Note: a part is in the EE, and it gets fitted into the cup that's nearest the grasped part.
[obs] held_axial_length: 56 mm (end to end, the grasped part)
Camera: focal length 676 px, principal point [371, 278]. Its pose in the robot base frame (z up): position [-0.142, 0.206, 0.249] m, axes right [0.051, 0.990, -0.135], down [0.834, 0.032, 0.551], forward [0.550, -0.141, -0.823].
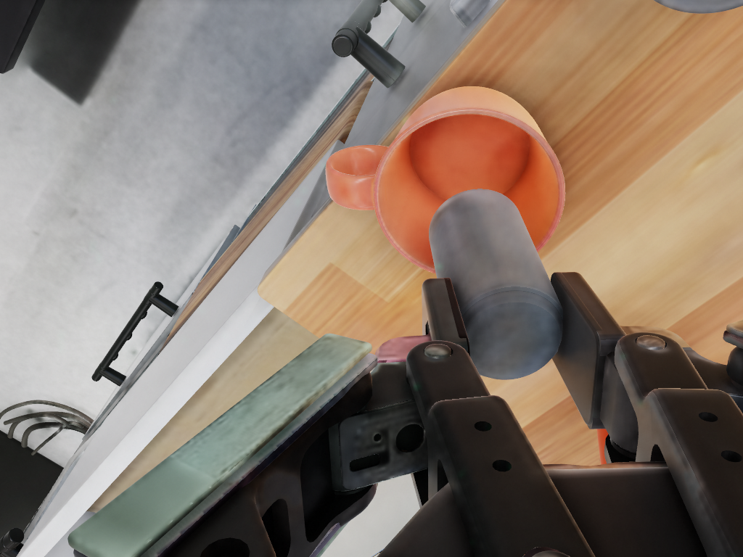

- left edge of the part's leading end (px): [428, 233]
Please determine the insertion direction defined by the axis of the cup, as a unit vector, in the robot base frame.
[0.00, 0.00, -1.00]
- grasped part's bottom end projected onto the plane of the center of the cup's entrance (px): [475, 218]
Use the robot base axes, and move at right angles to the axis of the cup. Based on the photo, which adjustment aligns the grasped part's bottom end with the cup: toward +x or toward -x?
-x
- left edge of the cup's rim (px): [378, 199]
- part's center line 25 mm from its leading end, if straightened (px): [474, 276]
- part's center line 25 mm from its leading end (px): [489, 274]
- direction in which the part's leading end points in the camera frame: [-0.02, -0.53, 0.84]
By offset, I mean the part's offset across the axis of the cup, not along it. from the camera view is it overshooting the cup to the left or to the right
to the right
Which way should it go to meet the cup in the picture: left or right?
Left
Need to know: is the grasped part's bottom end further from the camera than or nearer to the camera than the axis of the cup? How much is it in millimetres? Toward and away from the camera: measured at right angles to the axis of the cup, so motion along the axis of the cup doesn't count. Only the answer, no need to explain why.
further, 6 mm
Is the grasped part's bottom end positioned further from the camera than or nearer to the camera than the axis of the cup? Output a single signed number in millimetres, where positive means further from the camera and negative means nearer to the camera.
6
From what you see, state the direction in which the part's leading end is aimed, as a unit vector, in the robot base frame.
[0.02, -0.16, -0.99]
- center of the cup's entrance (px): [467, 200]
